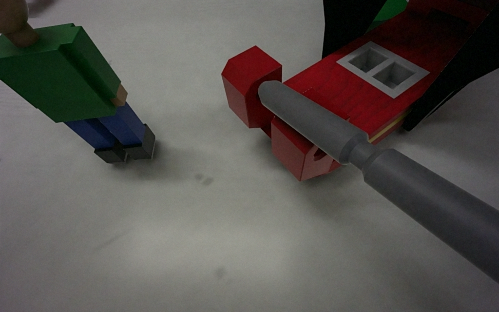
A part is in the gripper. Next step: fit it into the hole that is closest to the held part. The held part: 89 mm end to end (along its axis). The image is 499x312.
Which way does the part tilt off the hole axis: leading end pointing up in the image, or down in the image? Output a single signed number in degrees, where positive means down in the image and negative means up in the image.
4.6
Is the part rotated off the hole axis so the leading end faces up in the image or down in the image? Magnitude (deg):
down, 4.6 degrees
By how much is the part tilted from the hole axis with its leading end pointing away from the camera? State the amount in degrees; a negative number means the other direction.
14.4
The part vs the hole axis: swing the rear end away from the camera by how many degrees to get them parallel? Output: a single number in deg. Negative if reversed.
14.4
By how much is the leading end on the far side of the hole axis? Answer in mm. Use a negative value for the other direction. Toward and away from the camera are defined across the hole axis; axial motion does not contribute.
-11.0
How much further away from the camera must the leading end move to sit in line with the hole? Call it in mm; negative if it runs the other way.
11.0
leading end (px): (264, 89)
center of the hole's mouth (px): (266, 94)
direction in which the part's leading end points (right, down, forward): [-0.49, -0.55, 0.68]
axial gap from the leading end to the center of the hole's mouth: 5.8 mm
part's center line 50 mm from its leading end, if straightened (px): (413, 220)
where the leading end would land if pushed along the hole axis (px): (253, 79)
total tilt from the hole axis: 15.1 degrees
